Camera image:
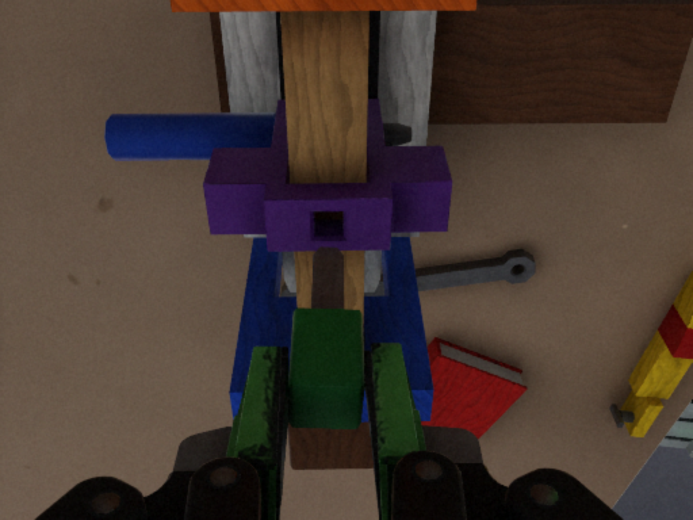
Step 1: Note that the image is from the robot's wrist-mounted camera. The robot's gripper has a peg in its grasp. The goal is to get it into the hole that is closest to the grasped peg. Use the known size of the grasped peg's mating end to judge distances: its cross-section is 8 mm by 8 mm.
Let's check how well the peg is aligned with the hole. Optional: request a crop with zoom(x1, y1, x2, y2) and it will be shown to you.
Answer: zoom(250, 210, 400, 360)
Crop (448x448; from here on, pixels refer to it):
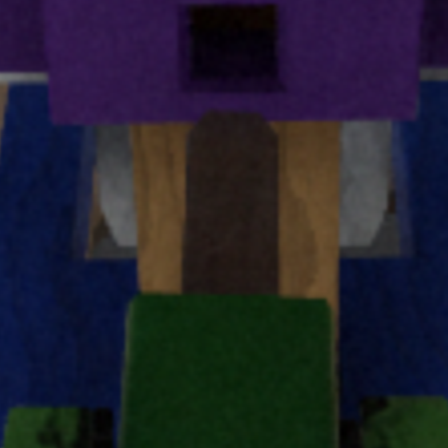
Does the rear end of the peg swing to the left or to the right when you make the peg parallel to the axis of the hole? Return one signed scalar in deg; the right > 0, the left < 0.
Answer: 0
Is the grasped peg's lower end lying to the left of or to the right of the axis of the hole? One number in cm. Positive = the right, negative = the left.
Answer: 0.00
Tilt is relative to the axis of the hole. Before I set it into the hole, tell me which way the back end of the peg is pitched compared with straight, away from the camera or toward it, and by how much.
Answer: Away from the camera by 3°
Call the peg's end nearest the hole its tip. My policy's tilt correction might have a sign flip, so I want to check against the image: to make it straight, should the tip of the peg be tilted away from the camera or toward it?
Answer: The tip should be tilted away from the camera.
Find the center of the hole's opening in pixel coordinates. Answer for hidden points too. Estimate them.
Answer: (232, 47)
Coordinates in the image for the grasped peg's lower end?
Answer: (232, 131)
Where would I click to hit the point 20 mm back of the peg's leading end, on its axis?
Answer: (229, 284)
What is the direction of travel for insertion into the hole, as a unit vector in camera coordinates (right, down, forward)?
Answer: [-0.02, -0.60, 0.80]
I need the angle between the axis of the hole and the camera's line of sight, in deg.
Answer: 34
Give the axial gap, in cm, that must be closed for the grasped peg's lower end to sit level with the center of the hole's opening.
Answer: 1.30 cm
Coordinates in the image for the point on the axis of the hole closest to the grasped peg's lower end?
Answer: (232, 128)
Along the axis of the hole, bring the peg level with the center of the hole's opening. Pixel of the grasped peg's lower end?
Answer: (232, 49)
